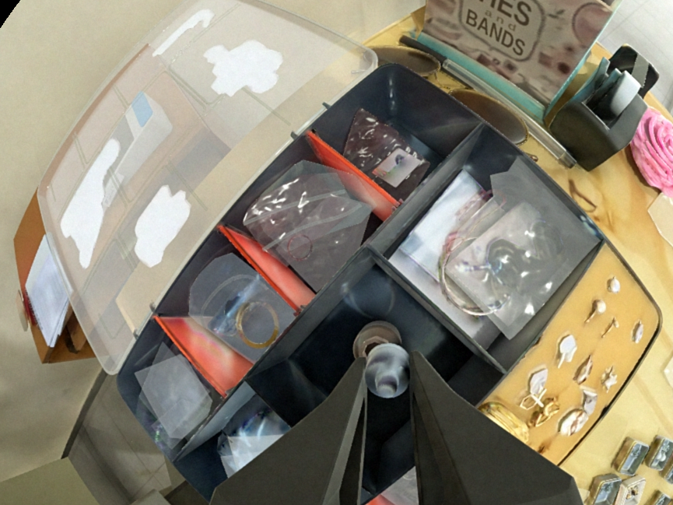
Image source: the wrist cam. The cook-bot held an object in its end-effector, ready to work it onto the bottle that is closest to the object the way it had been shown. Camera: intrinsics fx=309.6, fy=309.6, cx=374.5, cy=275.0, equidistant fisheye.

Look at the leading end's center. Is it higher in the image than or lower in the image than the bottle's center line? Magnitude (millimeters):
Lower, 2.6 mm
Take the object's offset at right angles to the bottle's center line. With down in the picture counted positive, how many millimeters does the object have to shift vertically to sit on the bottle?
-2.6 mm
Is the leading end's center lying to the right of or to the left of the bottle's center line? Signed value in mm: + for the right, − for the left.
5.6
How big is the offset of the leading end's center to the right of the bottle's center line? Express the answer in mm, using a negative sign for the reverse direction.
5.6
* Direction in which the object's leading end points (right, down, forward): [0.06, -0.09, 0.99]
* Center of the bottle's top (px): (374, 354)
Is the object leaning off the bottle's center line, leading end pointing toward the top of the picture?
Yes
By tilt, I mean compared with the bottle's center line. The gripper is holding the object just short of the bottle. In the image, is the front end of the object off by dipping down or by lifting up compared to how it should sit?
up
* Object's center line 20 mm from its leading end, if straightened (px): (386, 377)
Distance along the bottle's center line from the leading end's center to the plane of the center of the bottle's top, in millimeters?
Hard to tell when looking along the axis: roughly 0 to 8 mm. A side view would settle it.
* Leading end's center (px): (388, 364)
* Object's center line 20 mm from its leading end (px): (387, 387)
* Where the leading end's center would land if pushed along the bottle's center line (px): (389, 361)
